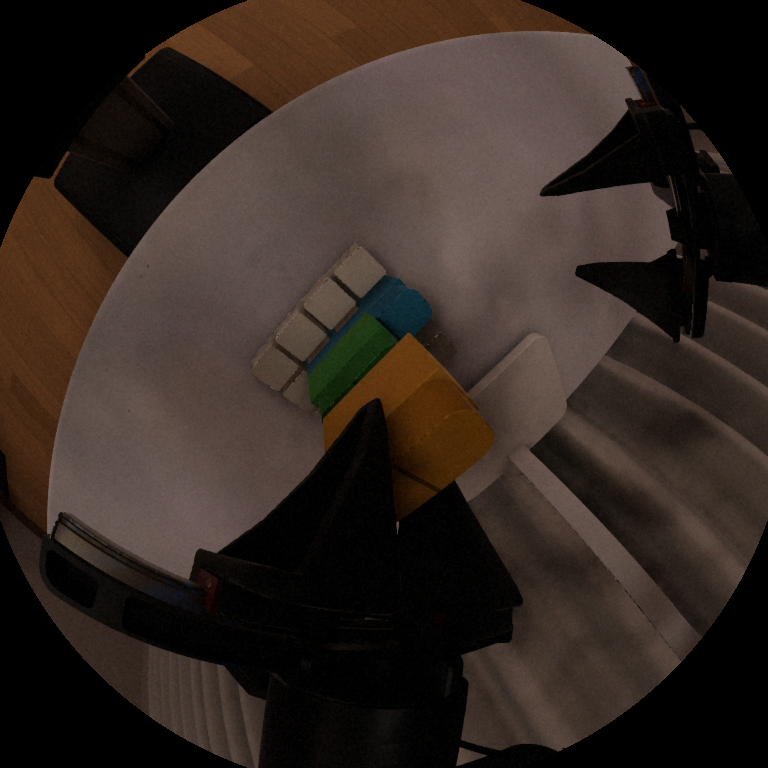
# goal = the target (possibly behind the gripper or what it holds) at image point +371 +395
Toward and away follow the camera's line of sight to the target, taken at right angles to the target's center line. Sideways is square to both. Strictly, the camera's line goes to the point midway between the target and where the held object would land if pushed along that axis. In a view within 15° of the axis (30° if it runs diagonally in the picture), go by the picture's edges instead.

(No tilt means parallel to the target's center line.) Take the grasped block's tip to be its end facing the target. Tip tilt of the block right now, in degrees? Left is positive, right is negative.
-5.7°
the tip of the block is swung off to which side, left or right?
right
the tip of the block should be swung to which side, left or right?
left
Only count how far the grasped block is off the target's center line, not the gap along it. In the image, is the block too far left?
No
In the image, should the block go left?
Yes
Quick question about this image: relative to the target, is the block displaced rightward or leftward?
It's displaced rightward.
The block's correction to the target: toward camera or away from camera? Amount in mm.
Away from camera, 1.3 mm.
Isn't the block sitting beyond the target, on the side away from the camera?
No
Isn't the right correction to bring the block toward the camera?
No
